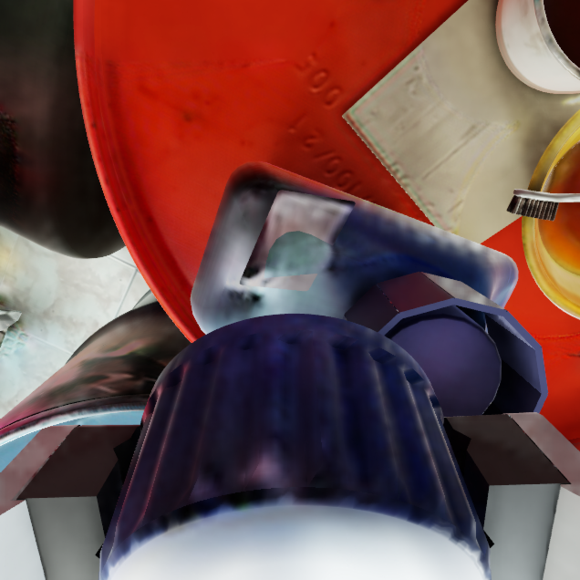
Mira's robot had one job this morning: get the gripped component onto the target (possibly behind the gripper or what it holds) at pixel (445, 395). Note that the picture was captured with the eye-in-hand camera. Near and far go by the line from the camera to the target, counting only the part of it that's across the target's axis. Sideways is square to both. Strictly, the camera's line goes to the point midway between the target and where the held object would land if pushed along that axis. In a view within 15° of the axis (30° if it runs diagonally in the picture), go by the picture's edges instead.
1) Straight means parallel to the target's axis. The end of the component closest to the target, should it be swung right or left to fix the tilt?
It should be swung left.

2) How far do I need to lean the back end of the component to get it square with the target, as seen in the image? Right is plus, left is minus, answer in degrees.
5°

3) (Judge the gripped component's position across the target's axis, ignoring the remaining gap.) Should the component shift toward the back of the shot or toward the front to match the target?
Toward the back

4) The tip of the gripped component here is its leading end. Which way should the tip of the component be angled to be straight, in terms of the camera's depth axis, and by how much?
Away from the camera, 14°

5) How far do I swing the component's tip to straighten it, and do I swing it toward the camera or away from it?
14°, away from the camera

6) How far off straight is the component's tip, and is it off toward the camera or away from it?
14°, toward the camera

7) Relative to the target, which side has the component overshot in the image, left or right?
Left
